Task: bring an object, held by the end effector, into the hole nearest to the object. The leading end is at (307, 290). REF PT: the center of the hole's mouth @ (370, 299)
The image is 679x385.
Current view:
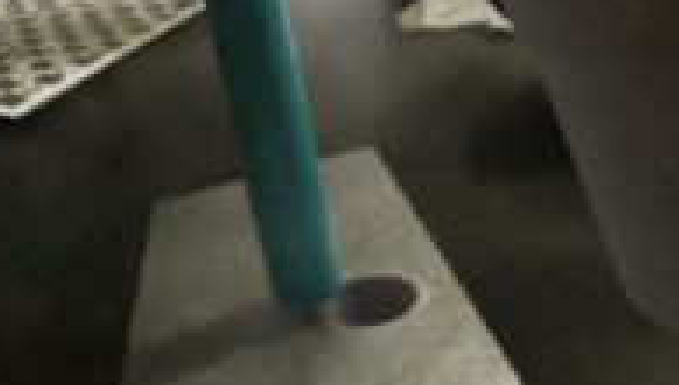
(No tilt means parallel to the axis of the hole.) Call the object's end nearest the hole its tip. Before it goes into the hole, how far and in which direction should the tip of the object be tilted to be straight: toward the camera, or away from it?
4° toward the camera
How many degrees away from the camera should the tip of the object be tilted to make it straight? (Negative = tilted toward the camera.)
-4°
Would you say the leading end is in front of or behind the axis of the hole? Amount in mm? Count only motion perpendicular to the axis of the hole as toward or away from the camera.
behind, 1.6 mm
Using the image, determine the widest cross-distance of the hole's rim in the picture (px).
96 px
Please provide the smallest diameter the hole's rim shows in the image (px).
50 px
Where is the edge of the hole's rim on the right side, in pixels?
(417, 288)
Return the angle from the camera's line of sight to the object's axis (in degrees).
58 degrees
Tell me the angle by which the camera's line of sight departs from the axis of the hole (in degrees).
61 degrees
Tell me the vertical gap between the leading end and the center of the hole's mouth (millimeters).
1.3 mm
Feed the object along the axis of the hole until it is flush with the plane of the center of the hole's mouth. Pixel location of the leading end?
(311, 304)
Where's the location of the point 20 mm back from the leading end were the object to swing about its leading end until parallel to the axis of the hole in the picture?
(245, 91)
